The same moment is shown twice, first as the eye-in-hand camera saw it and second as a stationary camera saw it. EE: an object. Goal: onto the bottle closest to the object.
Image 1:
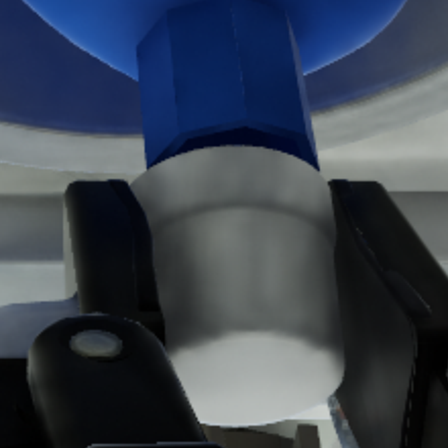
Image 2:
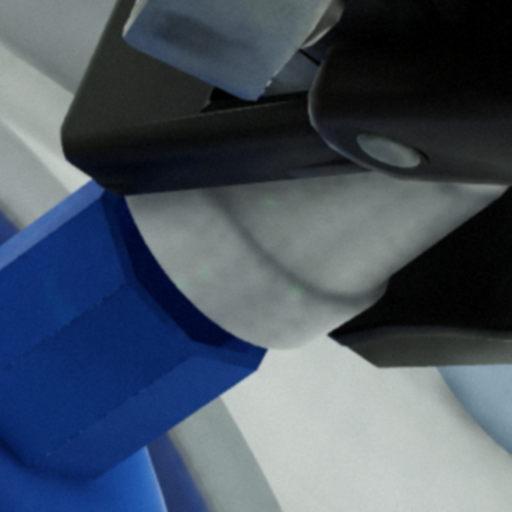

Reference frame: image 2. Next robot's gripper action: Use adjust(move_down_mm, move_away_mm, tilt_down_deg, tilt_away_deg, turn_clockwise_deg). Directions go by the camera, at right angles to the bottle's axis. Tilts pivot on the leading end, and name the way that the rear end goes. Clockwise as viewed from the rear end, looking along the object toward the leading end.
adjust(1.8, -3.9, -2, 1, 0)
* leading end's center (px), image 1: (222, 210)
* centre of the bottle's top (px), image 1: (232, 171)
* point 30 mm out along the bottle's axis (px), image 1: (265, 406)
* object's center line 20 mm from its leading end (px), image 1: (242, 359)
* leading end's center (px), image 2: (225, 211)
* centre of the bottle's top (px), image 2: (193, 260)
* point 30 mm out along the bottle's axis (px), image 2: (469, 66)
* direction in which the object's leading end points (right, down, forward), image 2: [-0.72, 0.47, 0.52]
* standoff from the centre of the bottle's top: 2.7 mm
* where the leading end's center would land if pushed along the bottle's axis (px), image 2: (201, 227)
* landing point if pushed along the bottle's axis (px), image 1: (220, 191)
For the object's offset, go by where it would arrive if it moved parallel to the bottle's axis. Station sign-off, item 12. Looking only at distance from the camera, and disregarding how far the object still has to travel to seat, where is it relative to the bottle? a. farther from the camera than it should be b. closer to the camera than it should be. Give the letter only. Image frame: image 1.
a
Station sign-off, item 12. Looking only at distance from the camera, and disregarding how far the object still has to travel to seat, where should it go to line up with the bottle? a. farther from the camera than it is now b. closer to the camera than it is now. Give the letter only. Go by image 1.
b
